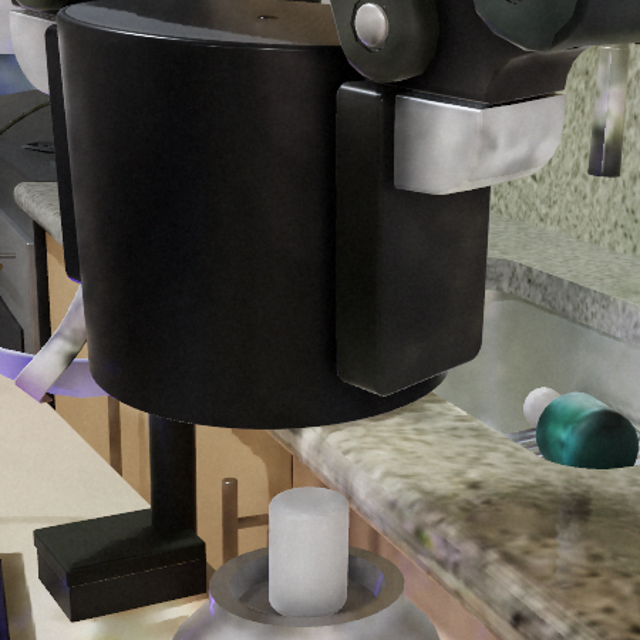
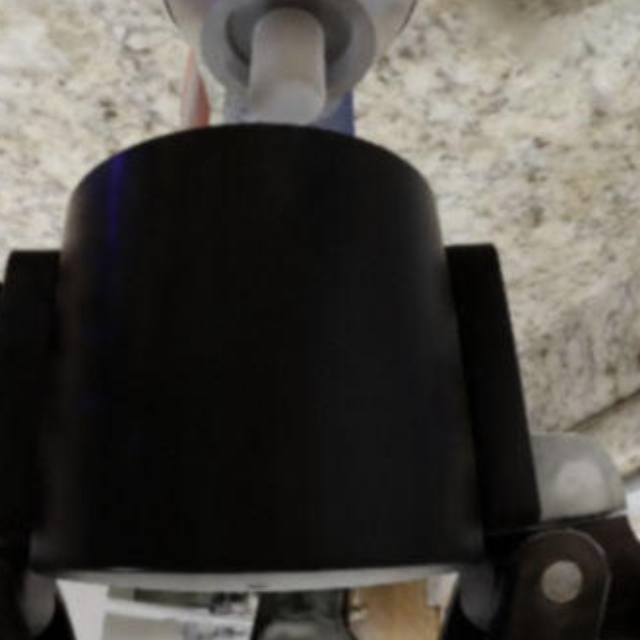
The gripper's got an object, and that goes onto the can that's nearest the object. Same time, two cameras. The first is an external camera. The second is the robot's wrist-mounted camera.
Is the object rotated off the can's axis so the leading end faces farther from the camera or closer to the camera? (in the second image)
closer
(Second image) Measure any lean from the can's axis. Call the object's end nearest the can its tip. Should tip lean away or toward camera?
away
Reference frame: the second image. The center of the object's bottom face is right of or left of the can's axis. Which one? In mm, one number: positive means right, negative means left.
-4.2
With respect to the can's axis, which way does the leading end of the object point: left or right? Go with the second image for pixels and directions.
left
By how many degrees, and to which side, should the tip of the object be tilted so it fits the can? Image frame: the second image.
4° to the right
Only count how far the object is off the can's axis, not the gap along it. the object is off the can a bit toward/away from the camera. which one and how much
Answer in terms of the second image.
away, 3.0 mm
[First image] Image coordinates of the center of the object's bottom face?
(276, 355)
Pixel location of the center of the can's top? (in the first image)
(309, 498)
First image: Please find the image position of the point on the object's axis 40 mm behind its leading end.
(270, 76)
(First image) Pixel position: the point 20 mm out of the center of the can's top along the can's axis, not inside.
(311, 372)
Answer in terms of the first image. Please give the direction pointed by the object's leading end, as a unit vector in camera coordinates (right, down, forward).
[-0.08, 0.91, 0.41]
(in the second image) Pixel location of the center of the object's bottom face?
(252, 233)
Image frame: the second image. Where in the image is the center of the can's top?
(286, 106)
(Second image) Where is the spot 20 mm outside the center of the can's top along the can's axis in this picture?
(283, 209)
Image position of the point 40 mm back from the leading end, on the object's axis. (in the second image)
(257, 525)
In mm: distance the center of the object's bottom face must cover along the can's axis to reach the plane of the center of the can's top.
22.2 mm
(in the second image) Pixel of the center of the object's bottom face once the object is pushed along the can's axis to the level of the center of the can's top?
(259, 118)
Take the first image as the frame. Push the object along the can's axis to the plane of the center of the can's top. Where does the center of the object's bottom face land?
(275, 496)
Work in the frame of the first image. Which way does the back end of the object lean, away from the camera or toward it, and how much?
Toward the camera, 7 degrees.
